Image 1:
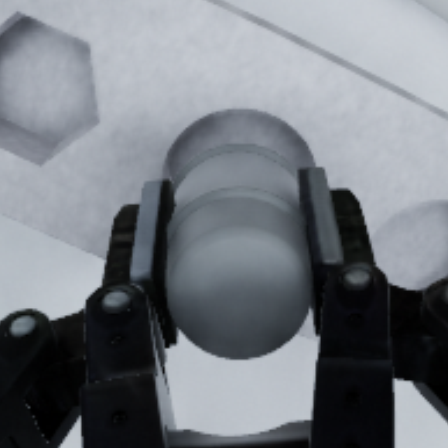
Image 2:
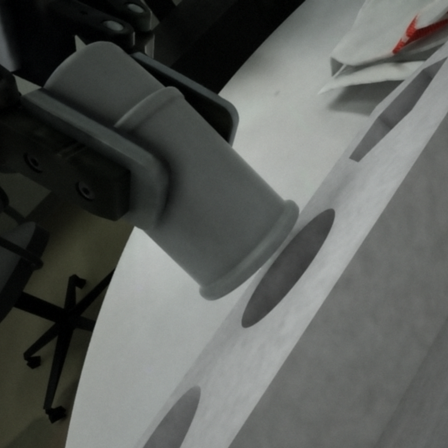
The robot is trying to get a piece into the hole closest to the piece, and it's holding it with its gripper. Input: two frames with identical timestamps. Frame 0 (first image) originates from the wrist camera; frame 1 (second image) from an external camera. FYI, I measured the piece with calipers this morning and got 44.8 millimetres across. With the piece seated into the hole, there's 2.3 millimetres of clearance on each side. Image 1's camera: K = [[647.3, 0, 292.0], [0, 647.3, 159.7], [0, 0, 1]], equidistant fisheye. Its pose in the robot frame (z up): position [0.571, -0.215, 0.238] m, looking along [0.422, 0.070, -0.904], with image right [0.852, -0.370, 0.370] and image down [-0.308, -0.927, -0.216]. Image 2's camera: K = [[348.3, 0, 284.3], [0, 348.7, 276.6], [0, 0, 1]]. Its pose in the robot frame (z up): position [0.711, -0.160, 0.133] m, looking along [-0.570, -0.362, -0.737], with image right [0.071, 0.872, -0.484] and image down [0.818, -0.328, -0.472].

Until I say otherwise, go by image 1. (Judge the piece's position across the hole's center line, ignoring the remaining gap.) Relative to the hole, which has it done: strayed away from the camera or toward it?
away

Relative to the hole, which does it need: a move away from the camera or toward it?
toward

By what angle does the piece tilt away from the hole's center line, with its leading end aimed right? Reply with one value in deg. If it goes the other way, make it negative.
0.3

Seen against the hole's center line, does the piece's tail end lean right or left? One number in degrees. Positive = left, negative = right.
0.3

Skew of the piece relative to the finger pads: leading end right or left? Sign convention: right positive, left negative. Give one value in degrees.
-0.5

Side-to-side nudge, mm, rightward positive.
1 mm

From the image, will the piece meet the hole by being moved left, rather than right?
No

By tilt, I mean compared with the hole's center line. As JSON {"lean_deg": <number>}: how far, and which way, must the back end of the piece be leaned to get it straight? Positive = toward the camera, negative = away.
{"lean_deg": -11.4}
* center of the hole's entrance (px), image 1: [239, 184]
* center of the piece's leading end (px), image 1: [239, 216]
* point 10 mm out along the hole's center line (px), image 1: [240, 196]
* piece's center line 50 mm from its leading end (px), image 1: [240, 264]
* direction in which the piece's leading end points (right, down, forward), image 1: [-0.09, -0.13, 0.99]
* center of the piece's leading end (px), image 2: [252, 253]
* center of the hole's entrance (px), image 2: [285, 266]
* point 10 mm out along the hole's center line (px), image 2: [262, 248]
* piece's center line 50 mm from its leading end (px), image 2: [135, 136]
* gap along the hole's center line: 11 mm
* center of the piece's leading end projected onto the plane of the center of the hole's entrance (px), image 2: [277, 272]
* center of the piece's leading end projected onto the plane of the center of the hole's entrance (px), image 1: [238, 201]
